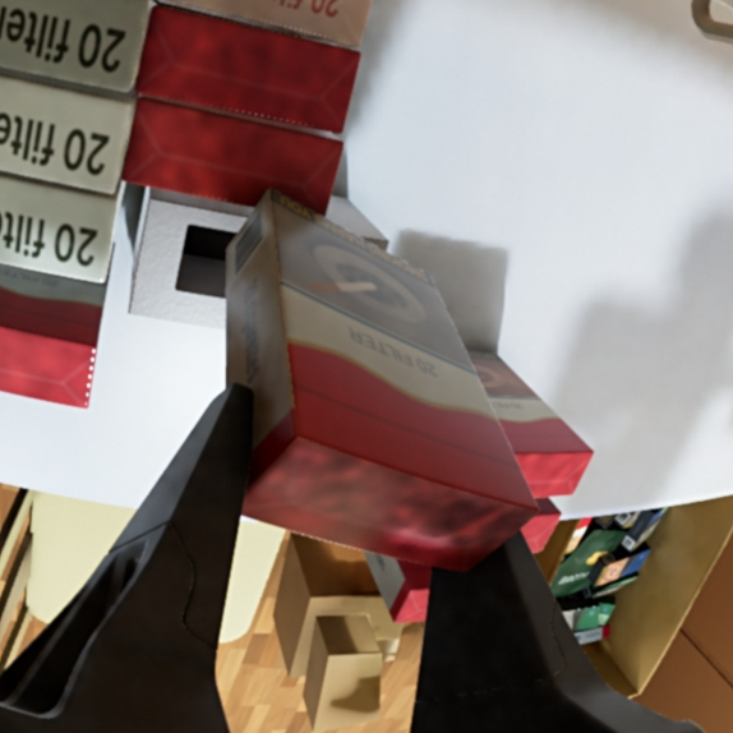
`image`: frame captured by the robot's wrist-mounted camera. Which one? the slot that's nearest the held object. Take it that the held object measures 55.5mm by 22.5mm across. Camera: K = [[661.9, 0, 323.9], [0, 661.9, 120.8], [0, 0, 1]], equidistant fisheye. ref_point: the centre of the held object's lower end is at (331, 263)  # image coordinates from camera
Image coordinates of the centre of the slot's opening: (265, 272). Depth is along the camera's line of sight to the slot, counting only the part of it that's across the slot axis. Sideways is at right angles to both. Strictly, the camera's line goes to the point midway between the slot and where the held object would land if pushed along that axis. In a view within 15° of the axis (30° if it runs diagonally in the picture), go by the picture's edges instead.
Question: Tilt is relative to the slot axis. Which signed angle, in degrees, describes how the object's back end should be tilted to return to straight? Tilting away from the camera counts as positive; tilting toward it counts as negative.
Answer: -6.6°
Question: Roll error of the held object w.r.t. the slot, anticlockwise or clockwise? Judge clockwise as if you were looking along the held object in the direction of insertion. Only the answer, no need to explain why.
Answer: Clockwise
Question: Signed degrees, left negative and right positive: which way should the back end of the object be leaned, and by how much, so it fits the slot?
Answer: +10.1°
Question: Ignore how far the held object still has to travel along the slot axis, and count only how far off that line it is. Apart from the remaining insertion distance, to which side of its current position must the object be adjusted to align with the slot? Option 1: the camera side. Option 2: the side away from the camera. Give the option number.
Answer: 2
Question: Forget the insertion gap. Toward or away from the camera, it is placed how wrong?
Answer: Too much toward the camera
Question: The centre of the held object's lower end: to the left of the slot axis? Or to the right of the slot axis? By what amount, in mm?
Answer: Right, 19.0 mm
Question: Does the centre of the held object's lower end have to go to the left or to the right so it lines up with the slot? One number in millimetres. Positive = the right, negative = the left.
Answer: -19.0
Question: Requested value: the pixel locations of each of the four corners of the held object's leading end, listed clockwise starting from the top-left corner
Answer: (269, 185), (431, 274), (385, 328), (225, 248)
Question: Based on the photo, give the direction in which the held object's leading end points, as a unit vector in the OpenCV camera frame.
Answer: [-0.12, -0.34, 0.93]
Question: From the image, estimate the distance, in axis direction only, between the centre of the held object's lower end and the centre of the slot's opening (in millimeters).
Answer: 33.1 mm
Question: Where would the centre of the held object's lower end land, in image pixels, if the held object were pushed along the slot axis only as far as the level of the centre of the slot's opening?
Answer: (306, 226)
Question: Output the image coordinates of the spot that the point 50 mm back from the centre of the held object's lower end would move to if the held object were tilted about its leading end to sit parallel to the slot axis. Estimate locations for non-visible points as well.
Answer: (389, 347)
